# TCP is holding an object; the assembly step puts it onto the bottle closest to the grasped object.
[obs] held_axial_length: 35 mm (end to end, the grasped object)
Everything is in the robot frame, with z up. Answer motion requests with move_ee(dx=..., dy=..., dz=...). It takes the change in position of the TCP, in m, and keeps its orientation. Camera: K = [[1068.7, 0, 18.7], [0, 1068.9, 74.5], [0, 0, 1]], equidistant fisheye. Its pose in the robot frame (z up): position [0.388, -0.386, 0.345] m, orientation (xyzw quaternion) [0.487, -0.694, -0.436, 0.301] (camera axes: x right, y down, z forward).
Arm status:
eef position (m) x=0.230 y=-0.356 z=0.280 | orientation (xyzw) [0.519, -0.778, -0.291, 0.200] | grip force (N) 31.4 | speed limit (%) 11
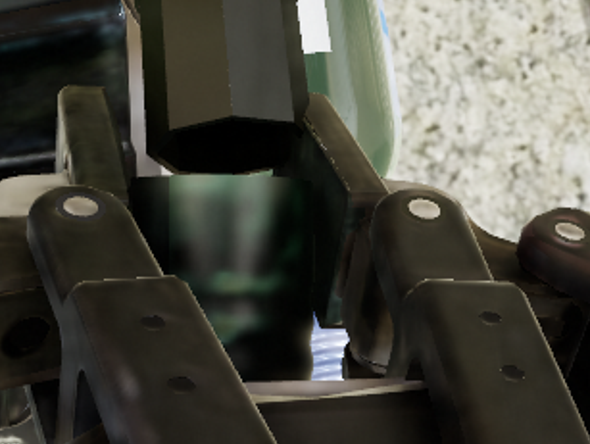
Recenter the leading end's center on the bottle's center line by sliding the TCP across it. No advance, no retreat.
move_ee(dx=-0.004, dy=-0.003, dz=0.000)
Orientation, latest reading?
[0.519, -0.778, -0.291, 0.200]
